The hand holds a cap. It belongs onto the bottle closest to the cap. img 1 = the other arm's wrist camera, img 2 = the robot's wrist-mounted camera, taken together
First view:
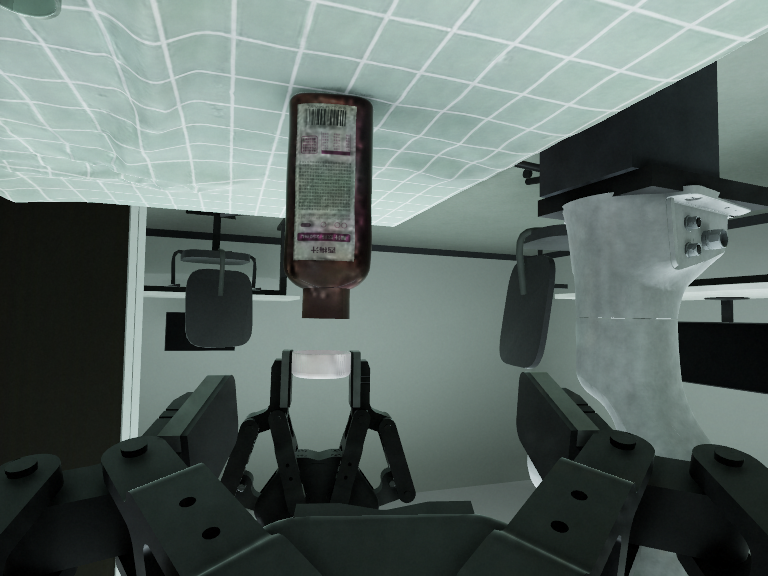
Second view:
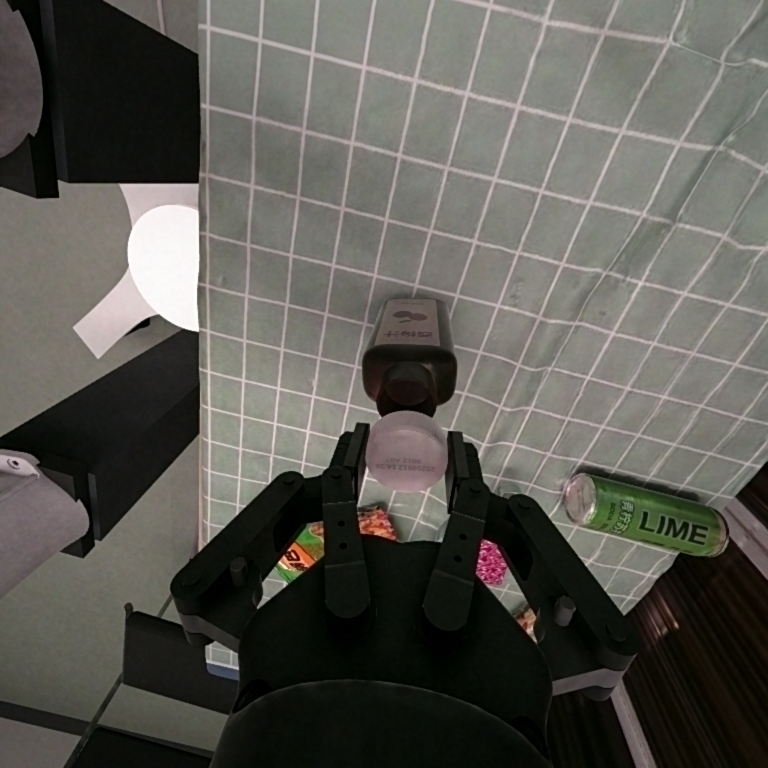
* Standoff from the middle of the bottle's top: 23.4 mm
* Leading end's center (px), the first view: (321, 351)
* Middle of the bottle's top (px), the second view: (406, 404)
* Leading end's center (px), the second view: (407, 443)
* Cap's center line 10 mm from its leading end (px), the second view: (406, 455)
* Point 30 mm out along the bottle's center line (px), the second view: (403, 435)
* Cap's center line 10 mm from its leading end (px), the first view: (321, 366)
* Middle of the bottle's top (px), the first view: (325, 318)
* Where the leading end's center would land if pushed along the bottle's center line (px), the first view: (322, 318)
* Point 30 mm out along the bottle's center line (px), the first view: (324, 360)

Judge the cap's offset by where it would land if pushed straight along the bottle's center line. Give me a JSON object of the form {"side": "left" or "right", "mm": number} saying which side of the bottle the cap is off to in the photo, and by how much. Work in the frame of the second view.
{"side": "right", "mm": 2.4}

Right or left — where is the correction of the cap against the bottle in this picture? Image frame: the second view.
Left
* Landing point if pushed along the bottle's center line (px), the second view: (409, 419)
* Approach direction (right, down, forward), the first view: [0.02, -1.00, 0.06]
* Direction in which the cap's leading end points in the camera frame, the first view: [0.02, -1.00, 0.06]

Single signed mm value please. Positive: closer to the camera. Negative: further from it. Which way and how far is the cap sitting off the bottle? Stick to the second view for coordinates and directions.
-9.9

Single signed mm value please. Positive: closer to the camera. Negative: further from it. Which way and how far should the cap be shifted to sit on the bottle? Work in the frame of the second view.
9.9
